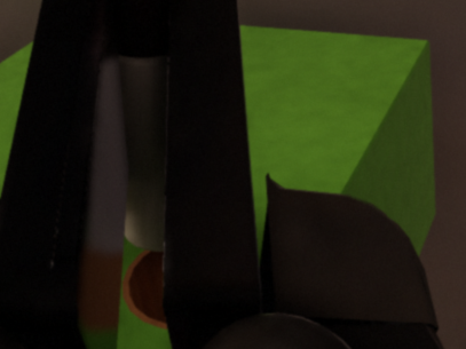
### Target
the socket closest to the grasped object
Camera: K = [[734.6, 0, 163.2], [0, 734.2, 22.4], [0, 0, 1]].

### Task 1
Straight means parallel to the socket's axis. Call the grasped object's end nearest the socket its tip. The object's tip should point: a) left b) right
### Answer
b
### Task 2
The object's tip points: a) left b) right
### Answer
a
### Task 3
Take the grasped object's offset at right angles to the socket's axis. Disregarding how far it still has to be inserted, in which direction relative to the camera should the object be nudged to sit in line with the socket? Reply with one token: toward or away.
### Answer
toward
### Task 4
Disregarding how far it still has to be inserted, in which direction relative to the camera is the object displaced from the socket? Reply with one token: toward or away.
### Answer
away
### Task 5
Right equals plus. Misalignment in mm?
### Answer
-2.0 mm
